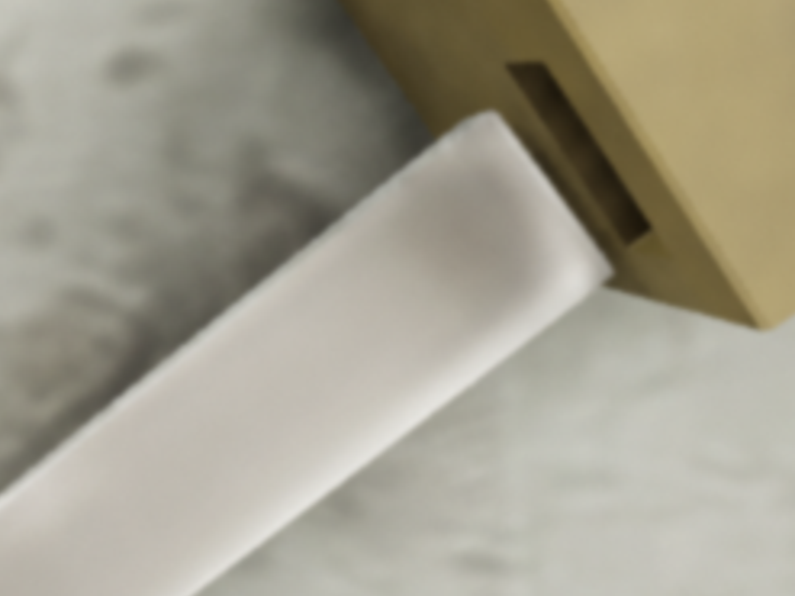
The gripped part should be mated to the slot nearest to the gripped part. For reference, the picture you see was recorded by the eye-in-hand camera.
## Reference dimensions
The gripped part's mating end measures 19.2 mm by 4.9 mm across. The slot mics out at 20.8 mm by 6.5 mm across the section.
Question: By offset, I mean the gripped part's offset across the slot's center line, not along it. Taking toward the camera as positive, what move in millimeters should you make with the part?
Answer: 8.0 mm
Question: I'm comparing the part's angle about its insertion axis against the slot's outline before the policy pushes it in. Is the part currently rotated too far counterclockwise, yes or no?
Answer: Yes.
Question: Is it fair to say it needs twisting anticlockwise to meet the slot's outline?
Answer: No
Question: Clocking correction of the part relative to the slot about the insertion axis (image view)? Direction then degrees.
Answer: CW 8.2 deg
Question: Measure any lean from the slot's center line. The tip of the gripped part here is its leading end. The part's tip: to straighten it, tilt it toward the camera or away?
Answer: Toward, by 3.0°.
